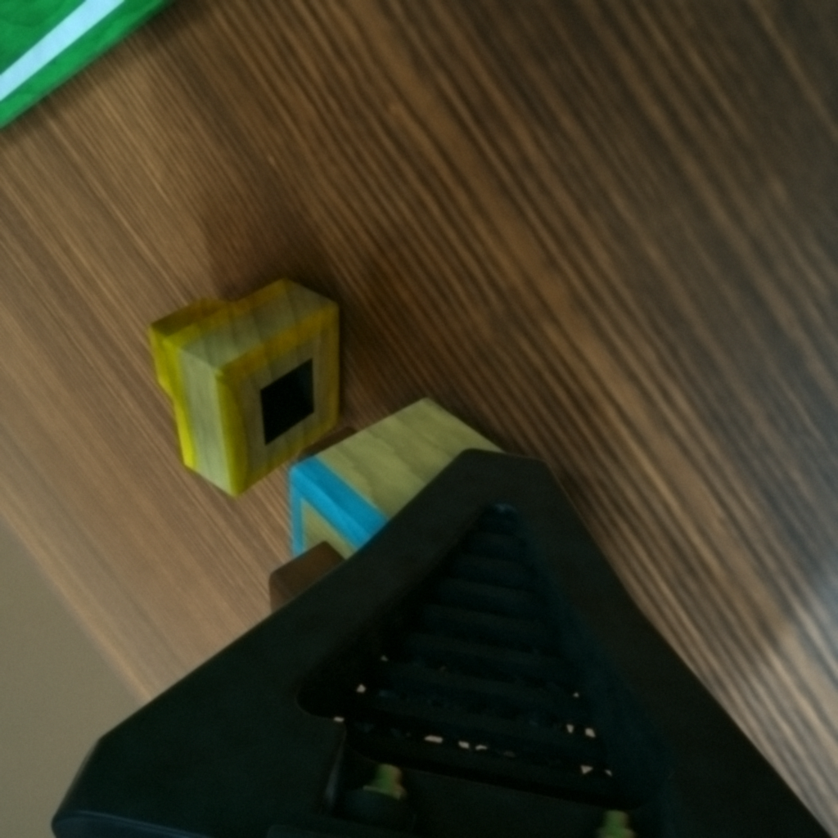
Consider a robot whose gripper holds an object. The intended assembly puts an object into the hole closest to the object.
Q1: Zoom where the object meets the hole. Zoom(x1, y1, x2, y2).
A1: zoom(210, 310, 430, 530)
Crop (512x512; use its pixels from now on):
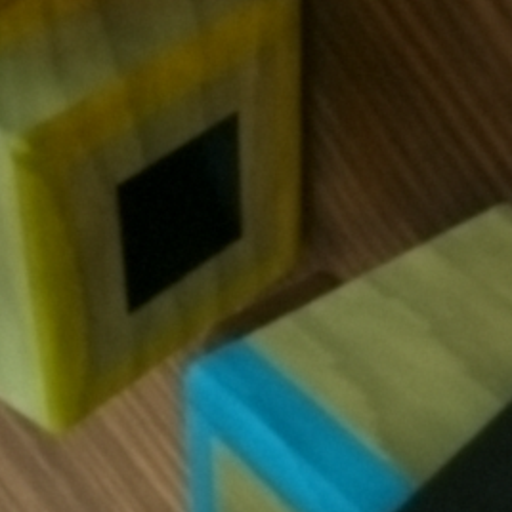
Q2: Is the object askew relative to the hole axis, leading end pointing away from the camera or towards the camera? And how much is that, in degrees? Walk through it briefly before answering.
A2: If it were straight, the object would be seen about 60° from end-on
It's seen about 54° from end-on
Its back end leans 60 - 54 = 6° towards the camera, so its leading end points away from the camera
Answer: away, 6°
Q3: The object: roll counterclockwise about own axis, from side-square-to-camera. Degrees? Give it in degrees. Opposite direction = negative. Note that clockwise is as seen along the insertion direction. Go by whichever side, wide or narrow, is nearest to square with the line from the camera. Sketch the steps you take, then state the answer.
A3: Across its leading end, its midline runs from (194, 381) to (323, 313)
Square to the camera, that would run from (206, 408) to (314, 286)
So it's rolled about 33° clockwise
Answer: -33
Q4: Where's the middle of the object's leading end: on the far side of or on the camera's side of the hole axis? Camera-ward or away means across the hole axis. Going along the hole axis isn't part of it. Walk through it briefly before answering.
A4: Leading end at (260, 346), hole at (183, 213)
Gap along the axis ≈ 10.3 mm
Pushed straight in, it lands at (172, 293)
Its miss has a component of 32.2 px away from the camera
Scale that way ≈ 6.63 px/mm
Offset = 32.2 / 6.63 = 4.9 mm
Answer: far side
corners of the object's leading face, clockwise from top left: (191, 320), (324, 253), (322, 370), (197, 439)
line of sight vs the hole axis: 56°
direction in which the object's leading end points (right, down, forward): [-0.68, -0.50, 0.53]
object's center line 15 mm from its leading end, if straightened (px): (400, 431)
